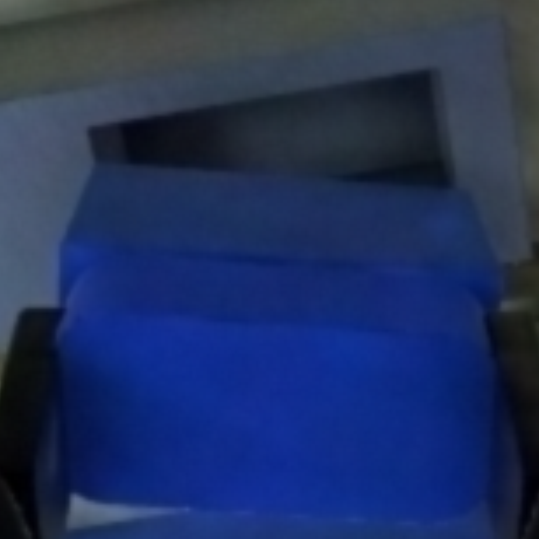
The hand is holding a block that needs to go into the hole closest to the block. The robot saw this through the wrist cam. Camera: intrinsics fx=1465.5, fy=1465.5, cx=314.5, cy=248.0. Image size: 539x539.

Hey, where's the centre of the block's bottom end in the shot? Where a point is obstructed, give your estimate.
(277, 263)
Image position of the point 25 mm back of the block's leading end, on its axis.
(276, 322)
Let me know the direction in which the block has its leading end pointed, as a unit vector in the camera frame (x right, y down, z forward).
[-0.02, -0.35, 0.94]
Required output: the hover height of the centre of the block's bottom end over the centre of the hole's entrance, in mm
24
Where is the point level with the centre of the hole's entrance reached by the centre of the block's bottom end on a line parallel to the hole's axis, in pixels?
(275, 205)
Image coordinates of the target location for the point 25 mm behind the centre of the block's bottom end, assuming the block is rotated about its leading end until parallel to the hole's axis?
(278, 335)
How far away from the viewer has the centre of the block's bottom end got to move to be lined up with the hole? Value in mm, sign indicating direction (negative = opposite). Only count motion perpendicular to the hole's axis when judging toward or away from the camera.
-5
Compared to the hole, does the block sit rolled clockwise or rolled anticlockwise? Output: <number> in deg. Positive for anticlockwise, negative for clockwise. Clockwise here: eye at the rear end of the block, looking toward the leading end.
-15
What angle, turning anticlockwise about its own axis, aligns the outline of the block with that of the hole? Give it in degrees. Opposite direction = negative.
15
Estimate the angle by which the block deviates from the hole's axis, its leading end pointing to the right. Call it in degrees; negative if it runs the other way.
1
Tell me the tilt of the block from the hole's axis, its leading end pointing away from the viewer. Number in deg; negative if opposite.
5
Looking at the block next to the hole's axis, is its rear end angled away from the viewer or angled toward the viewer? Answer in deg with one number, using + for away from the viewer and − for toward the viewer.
-5
